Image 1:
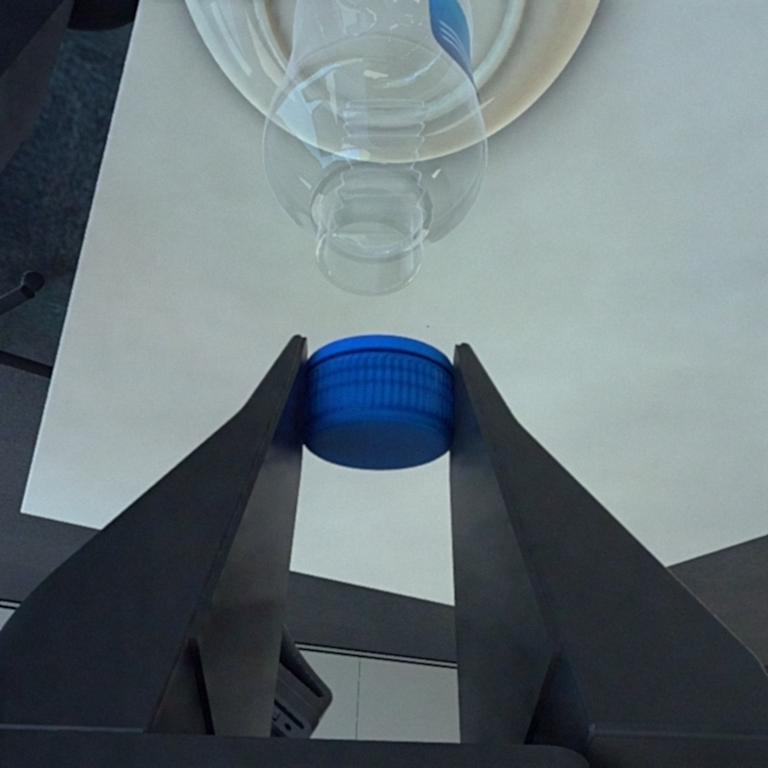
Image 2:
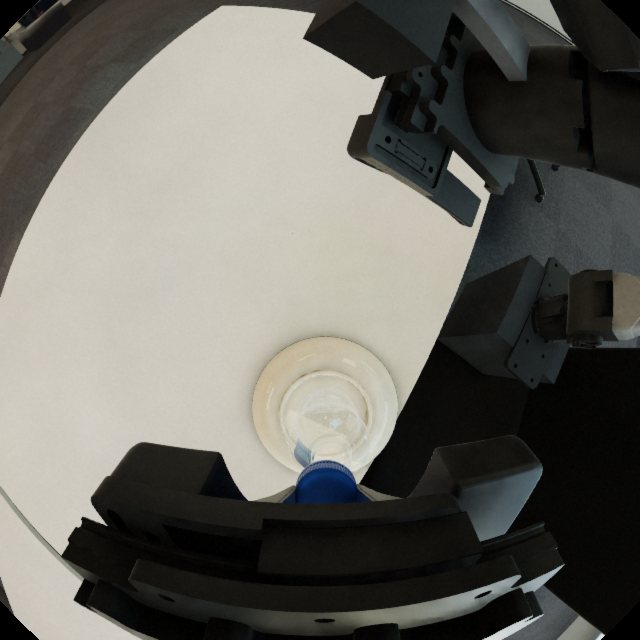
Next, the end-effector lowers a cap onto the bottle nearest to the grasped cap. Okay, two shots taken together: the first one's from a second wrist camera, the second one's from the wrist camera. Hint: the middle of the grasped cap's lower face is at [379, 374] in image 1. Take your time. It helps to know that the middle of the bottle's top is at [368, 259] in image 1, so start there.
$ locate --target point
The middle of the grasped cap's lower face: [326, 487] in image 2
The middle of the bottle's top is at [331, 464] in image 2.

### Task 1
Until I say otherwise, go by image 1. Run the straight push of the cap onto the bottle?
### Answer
Not yet. Tilt the cap's rear end 8° to the near side, pivoting on its leading end. Shift the cap 4 mm left and 1 mm to the near side. Then slide it straight on.
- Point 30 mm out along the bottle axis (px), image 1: [362, 353]
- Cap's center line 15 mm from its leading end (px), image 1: [378, 439]
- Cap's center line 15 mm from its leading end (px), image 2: [326, 496]
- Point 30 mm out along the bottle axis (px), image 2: [333, 484]
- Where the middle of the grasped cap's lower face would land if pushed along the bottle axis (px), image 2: [325, 463]
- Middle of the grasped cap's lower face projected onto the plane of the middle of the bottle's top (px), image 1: [384, 262]
